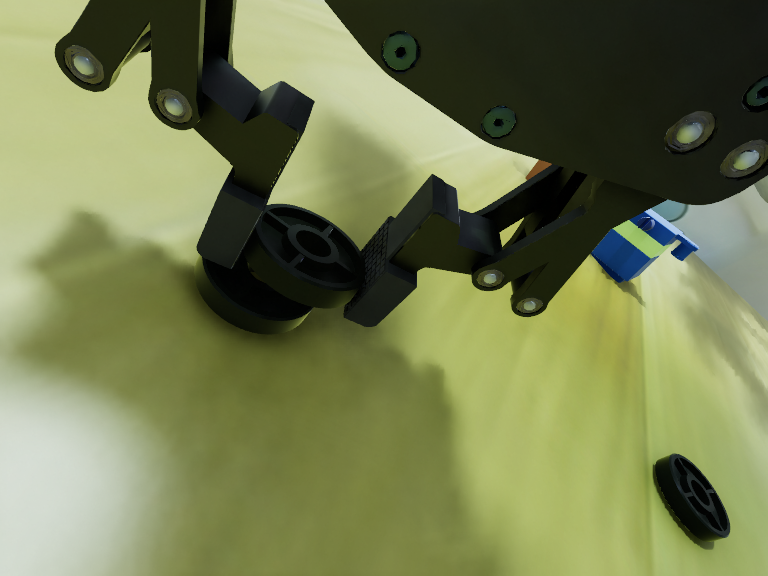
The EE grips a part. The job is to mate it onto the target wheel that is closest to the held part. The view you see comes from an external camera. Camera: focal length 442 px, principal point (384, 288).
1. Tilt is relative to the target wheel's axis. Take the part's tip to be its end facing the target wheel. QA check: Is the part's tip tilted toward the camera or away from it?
The tip is tilted 6° toward the camera.
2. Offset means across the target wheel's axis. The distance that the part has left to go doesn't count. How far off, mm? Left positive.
-6 mm
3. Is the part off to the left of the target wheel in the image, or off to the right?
It's off to the right.
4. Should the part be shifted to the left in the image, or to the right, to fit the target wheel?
It should be shifted to the left.
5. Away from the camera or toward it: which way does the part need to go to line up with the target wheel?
toward
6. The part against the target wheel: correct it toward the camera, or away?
toward the camera
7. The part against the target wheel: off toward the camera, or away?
away
